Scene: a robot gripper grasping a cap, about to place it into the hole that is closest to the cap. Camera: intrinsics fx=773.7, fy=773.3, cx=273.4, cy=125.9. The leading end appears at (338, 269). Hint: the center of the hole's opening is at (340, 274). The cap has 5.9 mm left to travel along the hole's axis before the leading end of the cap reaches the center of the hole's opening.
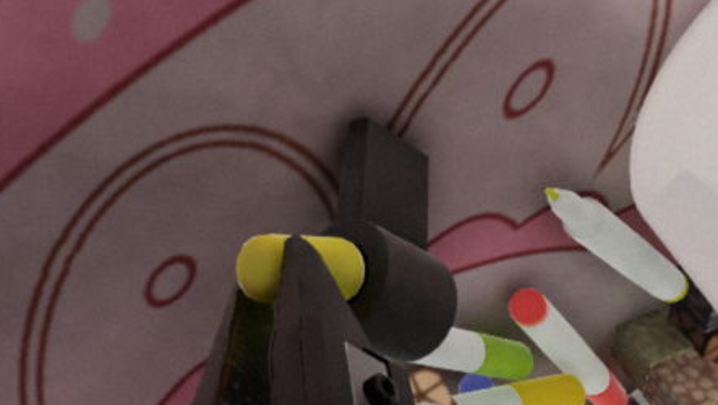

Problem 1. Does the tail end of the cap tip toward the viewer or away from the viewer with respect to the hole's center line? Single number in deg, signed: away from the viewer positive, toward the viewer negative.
-13
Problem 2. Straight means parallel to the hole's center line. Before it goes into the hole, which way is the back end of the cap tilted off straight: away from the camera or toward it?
The back end is tilted 13° toward the camera.
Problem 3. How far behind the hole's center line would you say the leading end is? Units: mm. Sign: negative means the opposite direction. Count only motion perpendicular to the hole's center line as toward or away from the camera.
-4
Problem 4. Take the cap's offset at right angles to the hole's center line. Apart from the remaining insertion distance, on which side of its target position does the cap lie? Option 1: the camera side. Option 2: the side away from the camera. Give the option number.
1
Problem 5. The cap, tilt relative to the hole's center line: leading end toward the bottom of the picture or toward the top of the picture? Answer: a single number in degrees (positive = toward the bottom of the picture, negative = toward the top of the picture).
-13
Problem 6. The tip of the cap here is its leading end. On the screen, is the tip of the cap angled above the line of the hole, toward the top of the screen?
Yes
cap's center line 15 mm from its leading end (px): (298, 268)
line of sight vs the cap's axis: 34°
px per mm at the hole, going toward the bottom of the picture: 4.3
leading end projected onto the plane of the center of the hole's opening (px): (354, 277)
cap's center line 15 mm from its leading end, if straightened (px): (293, 249)
